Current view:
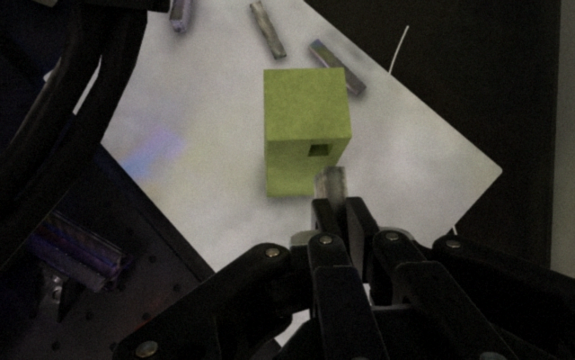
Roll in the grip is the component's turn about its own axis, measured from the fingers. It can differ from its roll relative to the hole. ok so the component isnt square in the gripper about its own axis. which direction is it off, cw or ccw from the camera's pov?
cw

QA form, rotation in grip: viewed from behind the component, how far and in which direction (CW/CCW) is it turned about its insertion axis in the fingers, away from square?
17° CW

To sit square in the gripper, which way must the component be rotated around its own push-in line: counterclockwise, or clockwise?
It must be rotated counterclockwise, by 17 degrees.

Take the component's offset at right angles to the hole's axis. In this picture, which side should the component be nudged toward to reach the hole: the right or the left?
It should be nudged toward the left.

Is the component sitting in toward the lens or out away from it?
out

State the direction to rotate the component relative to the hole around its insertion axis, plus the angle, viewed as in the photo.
counterclockwise, 15°

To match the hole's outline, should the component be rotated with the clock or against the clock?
against

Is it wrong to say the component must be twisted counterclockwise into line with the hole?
No

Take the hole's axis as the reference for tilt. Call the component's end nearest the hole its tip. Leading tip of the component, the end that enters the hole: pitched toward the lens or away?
Away

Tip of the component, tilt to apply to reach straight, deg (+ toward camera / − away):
5°
